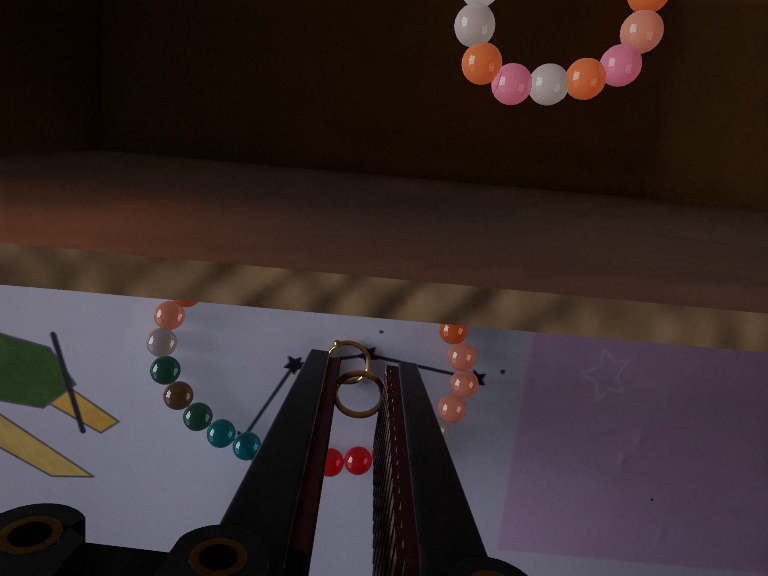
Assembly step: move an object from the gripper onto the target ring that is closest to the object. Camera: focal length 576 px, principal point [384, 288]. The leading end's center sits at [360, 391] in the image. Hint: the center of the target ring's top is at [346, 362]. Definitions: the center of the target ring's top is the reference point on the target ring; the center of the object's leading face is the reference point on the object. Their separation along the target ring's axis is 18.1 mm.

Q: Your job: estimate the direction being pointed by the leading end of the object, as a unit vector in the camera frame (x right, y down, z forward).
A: [0.00, -0.33, 0.94]
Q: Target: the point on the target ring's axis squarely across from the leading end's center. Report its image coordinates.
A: [343, 388]
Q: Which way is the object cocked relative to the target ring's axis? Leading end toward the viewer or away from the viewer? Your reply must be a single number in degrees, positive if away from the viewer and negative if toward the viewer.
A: -7
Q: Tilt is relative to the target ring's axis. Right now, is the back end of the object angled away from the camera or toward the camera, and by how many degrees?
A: Away from the camera, 7 degrees
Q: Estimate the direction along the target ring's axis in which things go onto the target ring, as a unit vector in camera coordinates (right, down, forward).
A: [-0.01, -0.21, 0.98]
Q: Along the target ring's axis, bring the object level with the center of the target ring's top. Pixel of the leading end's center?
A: [362, 365]
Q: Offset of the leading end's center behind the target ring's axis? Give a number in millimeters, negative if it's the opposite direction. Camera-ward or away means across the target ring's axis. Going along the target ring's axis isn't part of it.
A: 0.4
